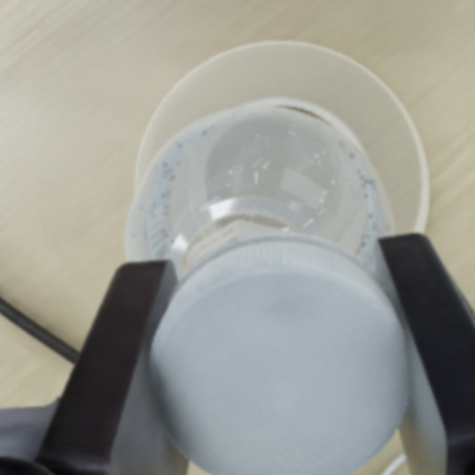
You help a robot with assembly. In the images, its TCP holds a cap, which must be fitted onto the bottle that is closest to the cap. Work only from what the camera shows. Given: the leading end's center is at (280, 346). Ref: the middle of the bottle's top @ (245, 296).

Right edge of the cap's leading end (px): (398, 359)
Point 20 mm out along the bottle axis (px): (234, 338)
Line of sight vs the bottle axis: 17.4 degrees
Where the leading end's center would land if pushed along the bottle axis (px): (283, 284)
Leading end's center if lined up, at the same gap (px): (228, 362)
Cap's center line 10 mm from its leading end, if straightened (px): (279, 381)
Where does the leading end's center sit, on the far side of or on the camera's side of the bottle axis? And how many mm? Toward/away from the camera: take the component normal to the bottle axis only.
Camera's side, 3 mm
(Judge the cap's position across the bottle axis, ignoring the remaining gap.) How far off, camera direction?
3 mm too close to the camera.
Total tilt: 0.6 degrees
